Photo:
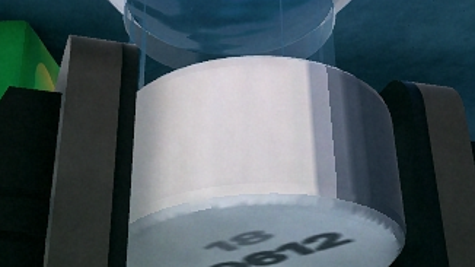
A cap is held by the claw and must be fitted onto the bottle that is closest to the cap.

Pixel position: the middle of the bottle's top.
[230, 109]
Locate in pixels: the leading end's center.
[253, 123]
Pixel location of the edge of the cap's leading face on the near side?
[254, 49]
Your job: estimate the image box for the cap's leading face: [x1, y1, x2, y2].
[115, 49, 389, 180]
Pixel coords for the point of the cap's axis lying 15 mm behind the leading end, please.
[258, 252]
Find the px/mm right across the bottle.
8.7
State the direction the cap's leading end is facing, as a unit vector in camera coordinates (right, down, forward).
[-0.05, -0.84, 0.54]
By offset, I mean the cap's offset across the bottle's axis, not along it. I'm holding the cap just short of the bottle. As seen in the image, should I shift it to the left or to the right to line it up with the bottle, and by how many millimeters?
To the left, 2.6 mm
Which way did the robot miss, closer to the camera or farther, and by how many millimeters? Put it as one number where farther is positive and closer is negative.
-2.0 mm
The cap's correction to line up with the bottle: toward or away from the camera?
Away
